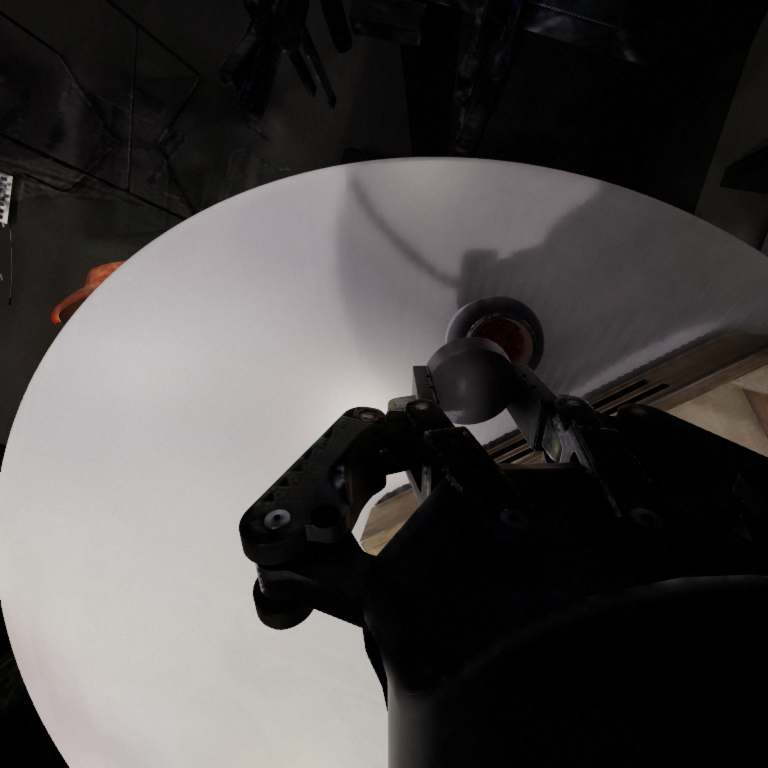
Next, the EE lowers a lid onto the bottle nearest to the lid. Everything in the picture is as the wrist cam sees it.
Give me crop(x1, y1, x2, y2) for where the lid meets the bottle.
crop(340, 250, 580, 490)
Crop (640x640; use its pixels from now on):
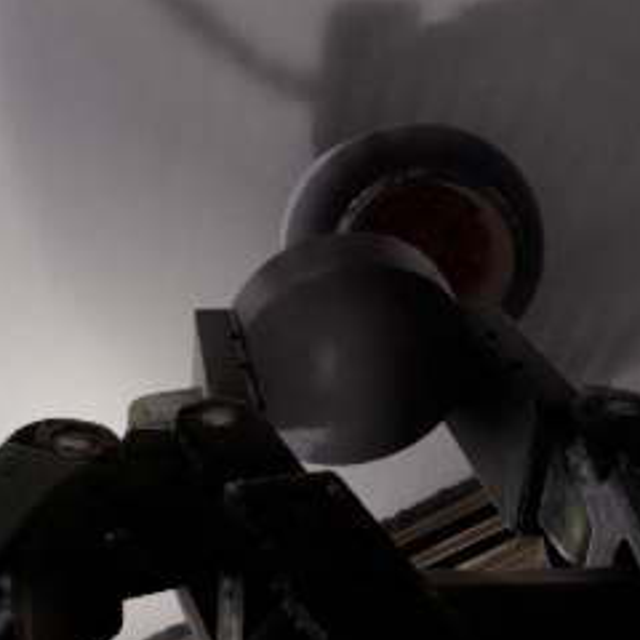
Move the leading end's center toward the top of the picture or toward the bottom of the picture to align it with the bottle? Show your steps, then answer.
Leading end at (337, 337), bottle at (430, 263)
Gap along the axis ≈ 28.5 mm
Pushed straight on, it lands at (328, 313)
Its miss has a component of 52.5 px toward the bottom of the picture
Scale that way ≈ 5.03 px/mm
Offset = 52.5 / 5.03 = 10.4 mm
Final answer: Up
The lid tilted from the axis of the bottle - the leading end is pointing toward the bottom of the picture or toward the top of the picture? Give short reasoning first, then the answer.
Leading end at (337, 337)
10 mm back along its center line: (349, 368)
If it were straight, that would be at (341, 347)
The difference has a component of 22.2 px toward the bottom of the picture
At about 6.03 px/mm, that's 22.2 / 6.03 = 3.7 mm
Its tail end leans asin(3.7 / 10) = 22° that way, so its leading end points toward the top of the picture
Final answer: Up
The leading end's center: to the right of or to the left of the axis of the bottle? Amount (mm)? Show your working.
Leading end at (337, 337), bottle at (430, 263)
Gap along the axis ≈ 28.5 mm
Pushed straight on, it lands at (328, 313)
Its miss has a component of 100.1 px to the left
Scale that way ≈ 5.19 px/mm
Offset = 100.1 / 5.19 = 19.3 mm
Final answer: 19.3 mm left
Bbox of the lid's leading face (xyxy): [222, 232, 455, 429]
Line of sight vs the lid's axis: 33°
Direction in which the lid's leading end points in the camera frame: [-0.01, -0.53, 0.85]
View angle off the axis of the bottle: 10°
